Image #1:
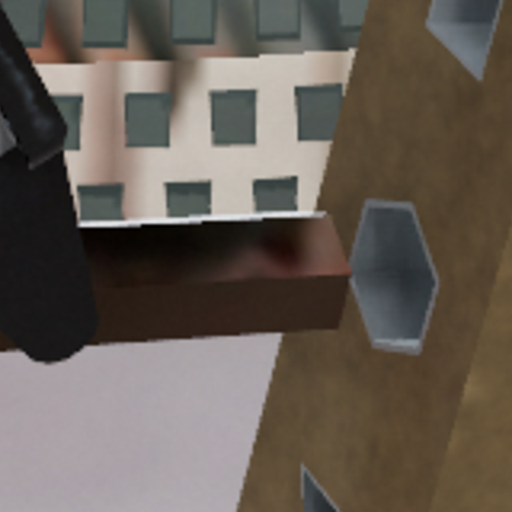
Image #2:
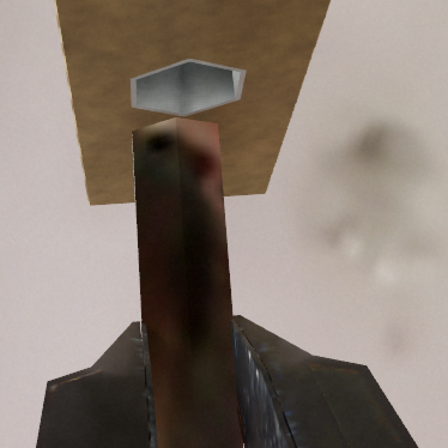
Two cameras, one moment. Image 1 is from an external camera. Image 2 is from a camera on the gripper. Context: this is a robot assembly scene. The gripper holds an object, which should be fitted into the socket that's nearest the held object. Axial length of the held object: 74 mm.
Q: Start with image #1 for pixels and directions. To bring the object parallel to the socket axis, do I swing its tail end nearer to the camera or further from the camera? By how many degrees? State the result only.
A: 0 degrees

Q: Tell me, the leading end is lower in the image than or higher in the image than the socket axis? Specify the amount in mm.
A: higher, 1 mm

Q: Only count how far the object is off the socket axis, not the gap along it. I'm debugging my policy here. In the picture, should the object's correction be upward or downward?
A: Downward

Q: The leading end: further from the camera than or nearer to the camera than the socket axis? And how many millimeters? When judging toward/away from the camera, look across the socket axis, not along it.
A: further, 3 mm

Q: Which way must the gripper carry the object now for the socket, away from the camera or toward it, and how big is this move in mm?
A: Toward the camera, 3 mm.

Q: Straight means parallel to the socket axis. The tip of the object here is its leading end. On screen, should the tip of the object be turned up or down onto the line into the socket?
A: down

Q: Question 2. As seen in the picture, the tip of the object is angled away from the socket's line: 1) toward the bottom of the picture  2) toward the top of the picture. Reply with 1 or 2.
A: 2
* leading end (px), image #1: (317, 269)
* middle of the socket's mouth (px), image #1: (392, 276)
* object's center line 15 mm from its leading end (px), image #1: (196, 279)
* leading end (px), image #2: (174, 136)
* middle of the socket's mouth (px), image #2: (186, 89)
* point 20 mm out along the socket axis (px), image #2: (197, 204)
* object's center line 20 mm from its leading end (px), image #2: (186, 256)
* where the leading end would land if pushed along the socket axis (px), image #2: (170, 92)
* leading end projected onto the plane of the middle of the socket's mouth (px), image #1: (380, 267)

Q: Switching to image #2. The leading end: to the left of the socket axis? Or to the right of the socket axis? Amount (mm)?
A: left, 3 mm

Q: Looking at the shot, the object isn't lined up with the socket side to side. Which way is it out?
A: Left
